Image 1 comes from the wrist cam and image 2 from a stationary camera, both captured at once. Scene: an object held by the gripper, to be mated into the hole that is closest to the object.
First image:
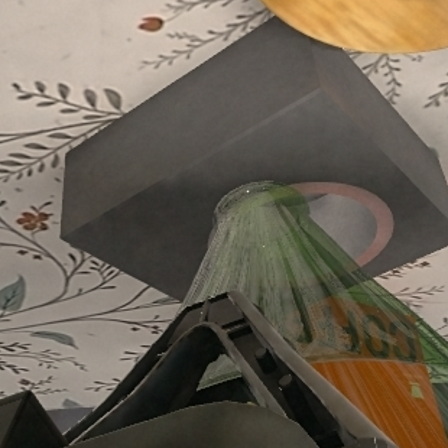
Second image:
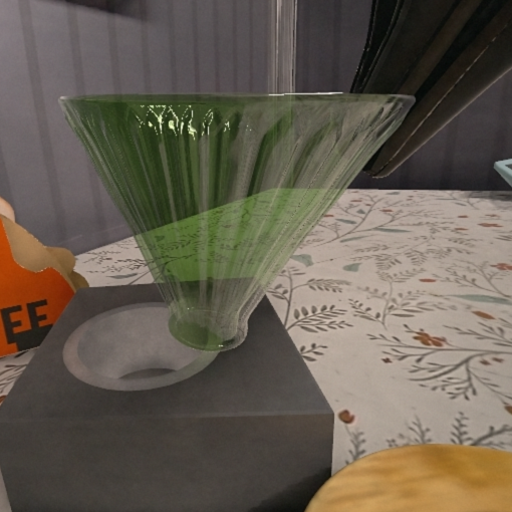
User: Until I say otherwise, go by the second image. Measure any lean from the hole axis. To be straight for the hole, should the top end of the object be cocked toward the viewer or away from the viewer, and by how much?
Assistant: Away from the viewer, 5°
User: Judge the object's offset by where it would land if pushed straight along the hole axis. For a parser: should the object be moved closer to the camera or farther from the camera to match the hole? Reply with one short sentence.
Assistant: It should be moved farther from the camera.
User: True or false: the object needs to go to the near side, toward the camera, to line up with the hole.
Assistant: False
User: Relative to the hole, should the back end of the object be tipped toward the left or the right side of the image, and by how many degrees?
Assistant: Toward the left side, 6 degrees
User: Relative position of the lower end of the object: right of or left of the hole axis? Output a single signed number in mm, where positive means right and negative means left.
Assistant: 25.1
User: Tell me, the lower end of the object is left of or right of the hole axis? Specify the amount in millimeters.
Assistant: right, 25.1 mm
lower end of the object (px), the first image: (260, 214)
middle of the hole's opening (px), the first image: (300, 240)
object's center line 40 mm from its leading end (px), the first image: (279, 322)
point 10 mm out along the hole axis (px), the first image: (305, 265)
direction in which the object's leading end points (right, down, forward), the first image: [-0.08, -0.70, 0.71]
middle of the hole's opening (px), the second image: (142, 337)
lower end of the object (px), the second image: (206, 327)
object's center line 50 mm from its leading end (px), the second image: (215, 200)
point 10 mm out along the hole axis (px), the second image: (140, 314)
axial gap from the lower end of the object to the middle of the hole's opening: 3.3 mm
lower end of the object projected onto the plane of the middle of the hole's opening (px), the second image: (207, 335)
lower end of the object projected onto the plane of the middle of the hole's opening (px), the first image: (259, 206)
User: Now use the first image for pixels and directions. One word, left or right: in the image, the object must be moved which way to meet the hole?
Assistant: right
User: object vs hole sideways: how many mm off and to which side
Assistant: 11.2 mm, left
